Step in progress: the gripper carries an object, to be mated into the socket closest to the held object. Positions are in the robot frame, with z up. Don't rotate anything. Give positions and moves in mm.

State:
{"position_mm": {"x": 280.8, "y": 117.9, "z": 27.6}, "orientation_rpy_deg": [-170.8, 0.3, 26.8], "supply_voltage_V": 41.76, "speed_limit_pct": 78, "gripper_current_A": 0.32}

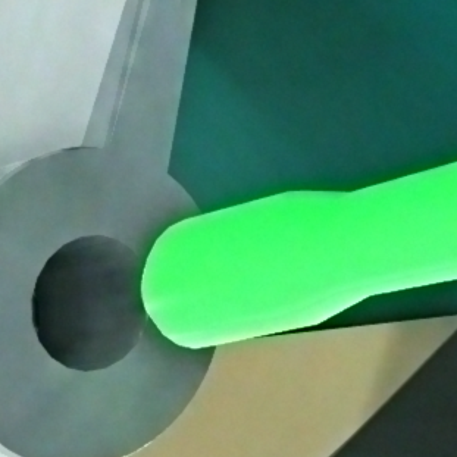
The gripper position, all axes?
{"x": 280.8, "y": 117.9, "z": 27.6}

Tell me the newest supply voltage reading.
41.76 V
